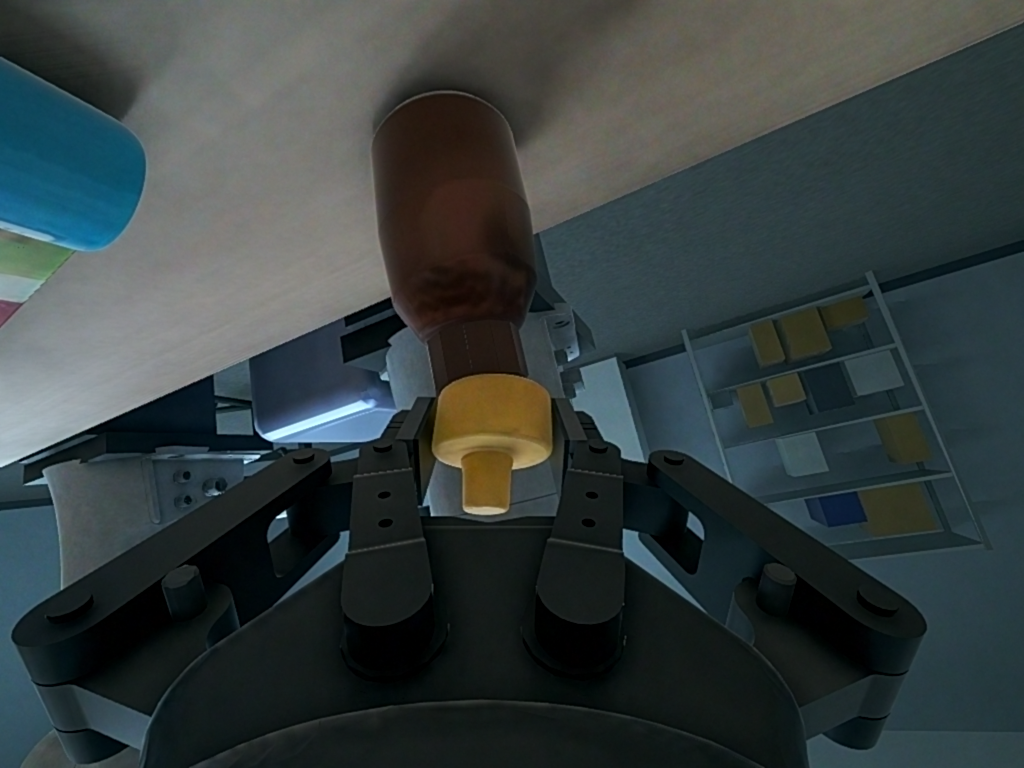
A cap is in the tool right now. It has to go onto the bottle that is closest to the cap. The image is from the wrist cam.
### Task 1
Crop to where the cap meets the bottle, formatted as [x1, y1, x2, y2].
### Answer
[360, 310, 590, 540]
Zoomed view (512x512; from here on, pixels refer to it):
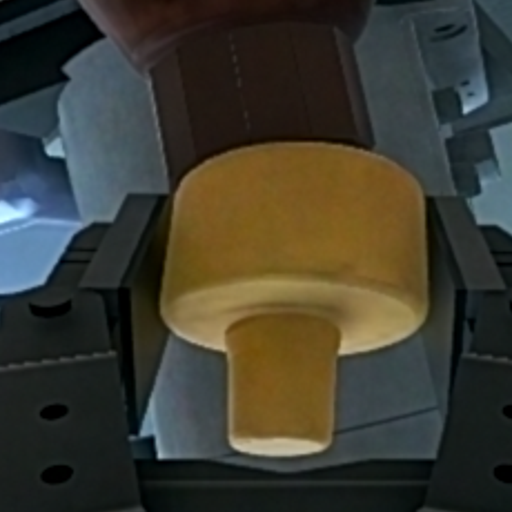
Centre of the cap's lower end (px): (300, 196)
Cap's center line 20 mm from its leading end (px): (299, 315)
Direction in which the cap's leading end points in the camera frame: [-0.01, -0.89, 0.45]
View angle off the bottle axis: 77°
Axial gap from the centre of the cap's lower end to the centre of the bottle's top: 6 mm
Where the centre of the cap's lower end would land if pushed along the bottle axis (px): (292, 160)

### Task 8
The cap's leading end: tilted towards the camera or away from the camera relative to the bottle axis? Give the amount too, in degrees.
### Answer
Away, 14°

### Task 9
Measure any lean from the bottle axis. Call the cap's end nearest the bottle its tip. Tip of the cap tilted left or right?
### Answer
Right

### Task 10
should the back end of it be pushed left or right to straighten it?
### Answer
right

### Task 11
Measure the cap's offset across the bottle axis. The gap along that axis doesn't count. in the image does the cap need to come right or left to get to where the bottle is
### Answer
left

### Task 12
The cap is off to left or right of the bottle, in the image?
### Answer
Right
